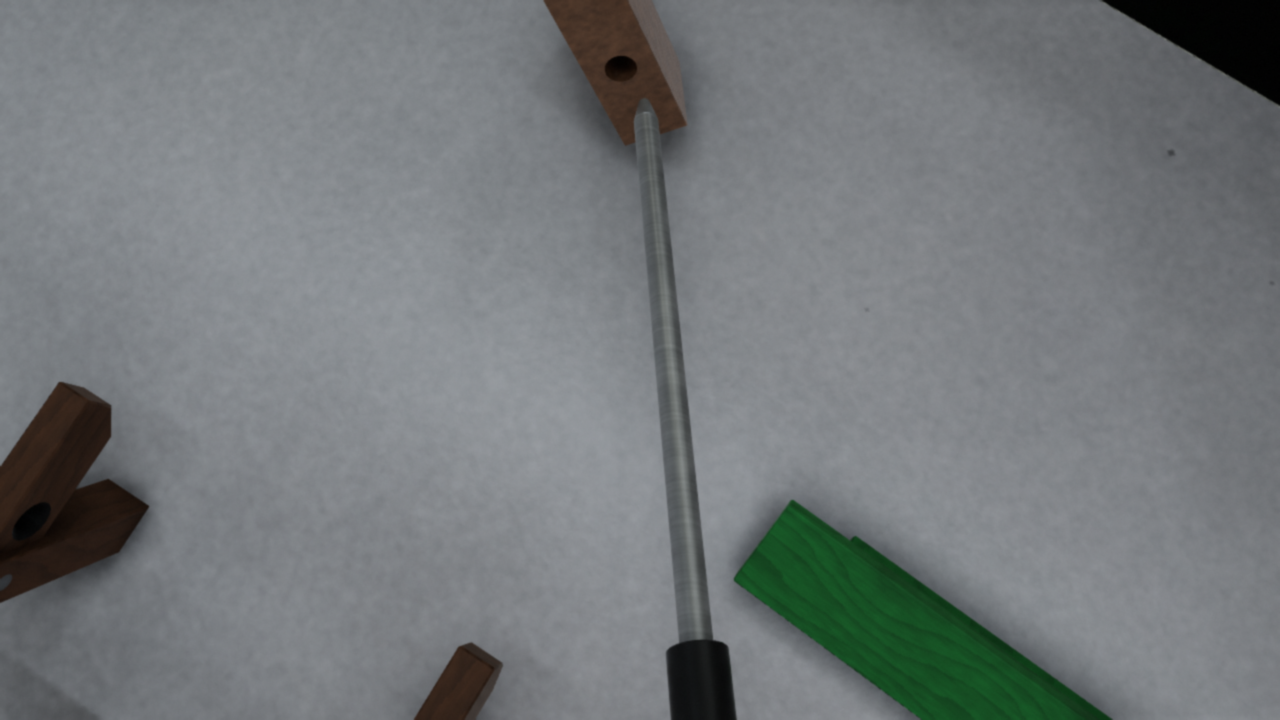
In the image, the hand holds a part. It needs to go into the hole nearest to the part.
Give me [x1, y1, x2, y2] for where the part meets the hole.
[550, 0, 770, 220]
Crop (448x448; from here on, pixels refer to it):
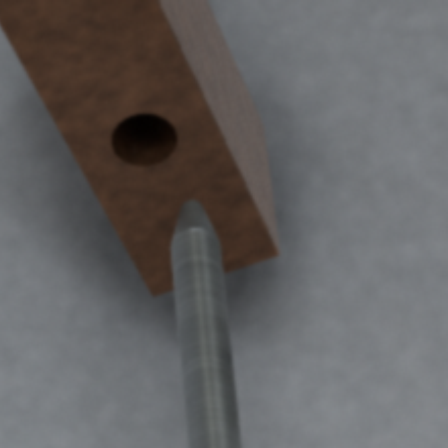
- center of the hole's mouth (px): (144, 140)
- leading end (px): (191, 207)
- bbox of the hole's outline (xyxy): [111, 113, 177, 166]
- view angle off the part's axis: 42°
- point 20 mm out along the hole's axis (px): (152, 249)
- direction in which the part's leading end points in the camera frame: [-0.06, -0.83, 0.55]
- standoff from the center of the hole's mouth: 17.1 mm
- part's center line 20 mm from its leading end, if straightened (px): (202, 325)
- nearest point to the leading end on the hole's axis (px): (151, 233)
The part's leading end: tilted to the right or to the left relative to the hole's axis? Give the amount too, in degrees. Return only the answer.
0°
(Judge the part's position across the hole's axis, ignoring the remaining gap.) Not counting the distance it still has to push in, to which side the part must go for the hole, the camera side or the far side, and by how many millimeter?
To the far side, 3.6 mm.
